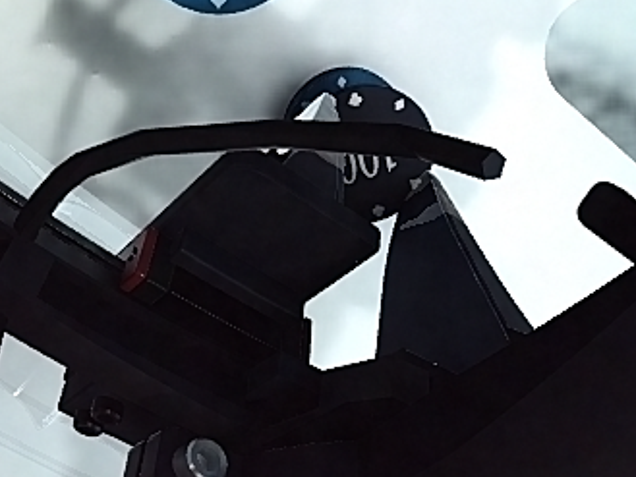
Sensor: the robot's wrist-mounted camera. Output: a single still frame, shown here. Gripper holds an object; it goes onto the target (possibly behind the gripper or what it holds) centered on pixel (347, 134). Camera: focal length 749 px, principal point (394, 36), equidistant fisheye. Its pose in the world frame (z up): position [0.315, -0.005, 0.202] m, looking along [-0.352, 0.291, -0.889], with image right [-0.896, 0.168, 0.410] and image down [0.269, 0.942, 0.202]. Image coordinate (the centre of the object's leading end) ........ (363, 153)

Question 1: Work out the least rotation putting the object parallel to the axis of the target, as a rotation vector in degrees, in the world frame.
[-4, -3, 0]

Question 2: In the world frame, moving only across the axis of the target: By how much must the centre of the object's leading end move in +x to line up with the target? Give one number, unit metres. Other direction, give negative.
-0.0036

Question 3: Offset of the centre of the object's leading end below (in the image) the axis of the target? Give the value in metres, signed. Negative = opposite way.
-0.0028

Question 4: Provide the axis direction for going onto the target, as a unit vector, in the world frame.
[0.00, 0.00, -1.00]

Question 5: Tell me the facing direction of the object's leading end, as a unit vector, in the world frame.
[-0.06, 0.06, -1.00]

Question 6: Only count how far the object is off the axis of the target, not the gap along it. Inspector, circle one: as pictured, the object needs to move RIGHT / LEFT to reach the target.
Right

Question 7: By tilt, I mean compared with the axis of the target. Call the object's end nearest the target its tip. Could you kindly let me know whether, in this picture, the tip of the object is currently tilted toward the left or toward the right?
The tip is tilted toward the right.

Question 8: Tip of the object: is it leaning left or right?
Right.
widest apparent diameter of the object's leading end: 144 px
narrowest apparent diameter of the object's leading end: 130 px
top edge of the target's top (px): (346, 70)
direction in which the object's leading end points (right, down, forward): [-0.34, -0.16, 0.93]
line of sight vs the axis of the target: 28 deg
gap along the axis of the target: 0.0230 m
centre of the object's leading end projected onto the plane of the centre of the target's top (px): (334, 127)
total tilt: 5 deg
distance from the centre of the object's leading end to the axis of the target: 0.0050 m
